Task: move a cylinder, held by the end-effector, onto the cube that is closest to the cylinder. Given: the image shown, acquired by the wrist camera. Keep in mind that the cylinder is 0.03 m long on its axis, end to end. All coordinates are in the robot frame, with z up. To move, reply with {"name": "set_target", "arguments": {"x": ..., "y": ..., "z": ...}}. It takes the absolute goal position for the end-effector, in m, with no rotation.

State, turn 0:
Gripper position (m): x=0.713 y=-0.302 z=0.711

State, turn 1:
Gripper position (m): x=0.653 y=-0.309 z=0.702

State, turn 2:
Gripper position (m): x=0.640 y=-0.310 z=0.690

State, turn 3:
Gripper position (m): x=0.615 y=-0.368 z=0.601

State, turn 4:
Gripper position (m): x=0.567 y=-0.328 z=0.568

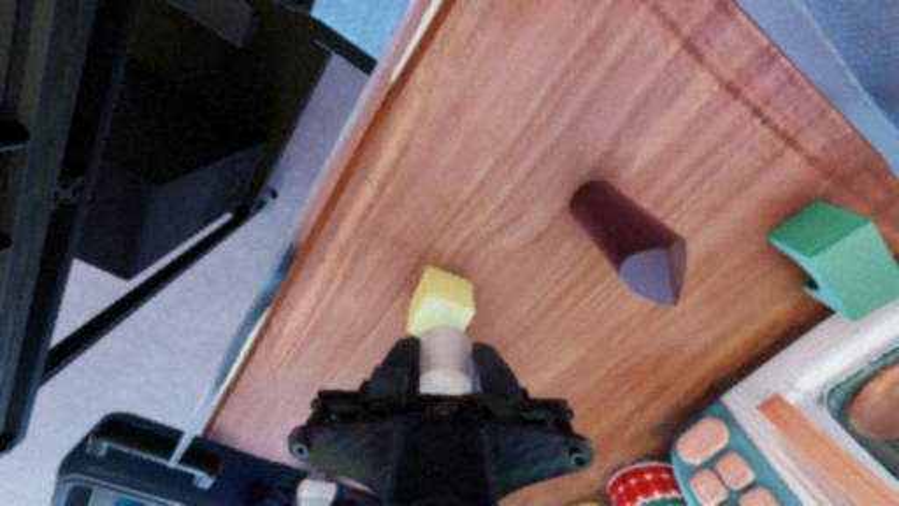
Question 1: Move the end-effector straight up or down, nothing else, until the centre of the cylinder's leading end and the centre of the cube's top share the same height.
{"name": "set_target", "arguments": {"x": 0.567, "y": -0.328, "z": 0.560}}

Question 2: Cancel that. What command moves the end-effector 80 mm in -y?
{"name": "set_target", "arguments": {"x": 0.567, "y": -0.408, "z": 0.568}}

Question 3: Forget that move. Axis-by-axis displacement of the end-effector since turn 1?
x=-0.086 y=-0.019 z=-0.134
